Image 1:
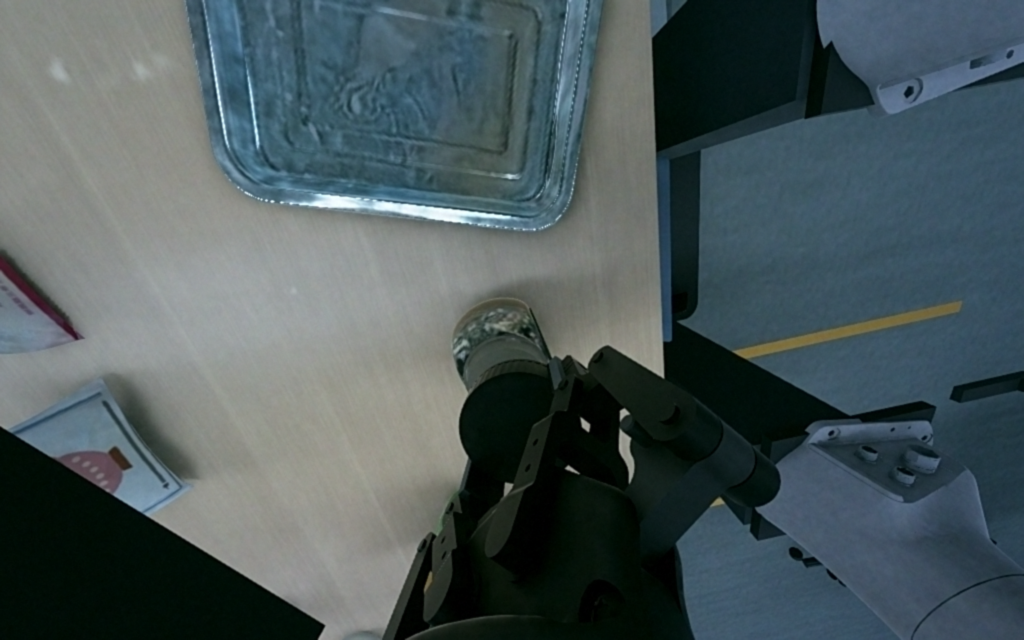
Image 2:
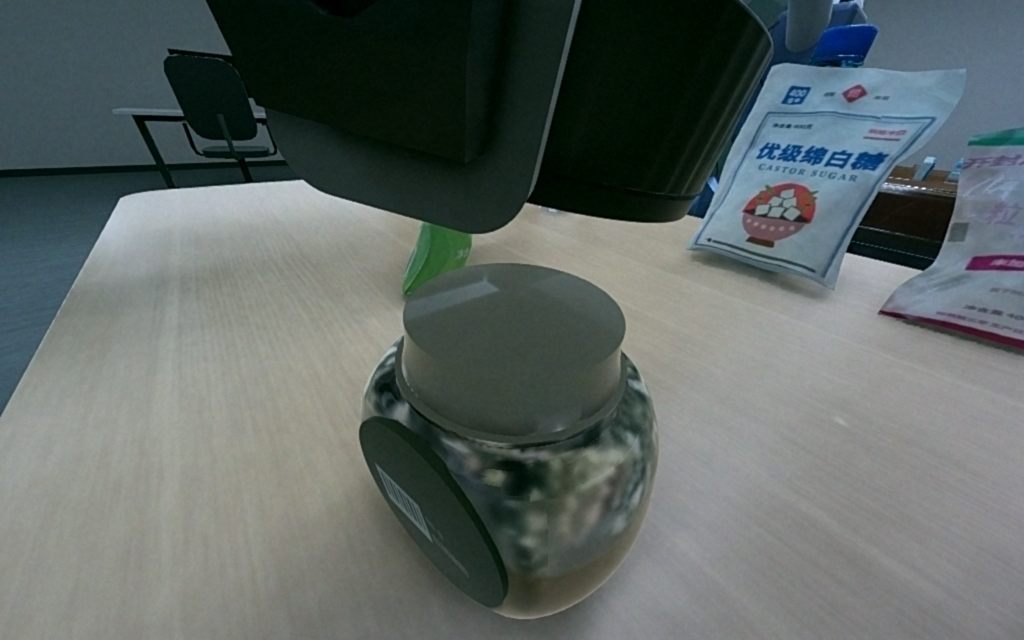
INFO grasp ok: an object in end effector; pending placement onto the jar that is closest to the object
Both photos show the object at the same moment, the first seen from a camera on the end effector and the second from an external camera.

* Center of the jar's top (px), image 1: [507, 385]
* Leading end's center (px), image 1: [521, 411]
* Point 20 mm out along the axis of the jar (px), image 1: [510, 402]
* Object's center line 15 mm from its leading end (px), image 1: [520, 426]
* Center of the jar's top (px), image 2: [515, 305]
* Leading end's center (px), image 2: [511, 151]
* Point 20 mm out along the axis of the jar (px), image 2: [519, 227]
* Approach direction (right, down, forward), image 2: [-0.05, 0.84, 0.54]
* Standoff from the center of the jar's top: 3.55 cm
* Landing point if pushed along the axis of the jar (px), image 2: [504, 317]
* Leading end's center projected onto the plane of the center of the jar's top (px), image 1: [515, 379]
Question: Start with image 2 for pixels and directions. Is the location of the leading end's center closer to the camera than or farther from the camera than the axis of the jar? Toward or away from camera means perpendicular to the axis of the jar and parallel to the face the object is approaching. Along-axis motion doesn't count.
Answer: Closer
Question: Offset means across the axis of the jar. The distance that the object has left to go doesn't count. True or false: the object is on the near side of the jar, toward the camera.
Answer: True
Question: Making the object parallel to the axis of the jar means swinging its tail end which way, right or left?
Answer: Left
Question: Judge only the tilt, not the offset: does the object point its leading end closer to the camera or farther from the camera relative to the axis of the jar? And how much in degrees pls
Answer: Farther, 2°
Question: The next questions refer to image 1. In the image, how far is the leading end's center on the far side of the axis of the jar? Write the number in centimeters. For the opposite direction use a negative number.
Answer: -0.32
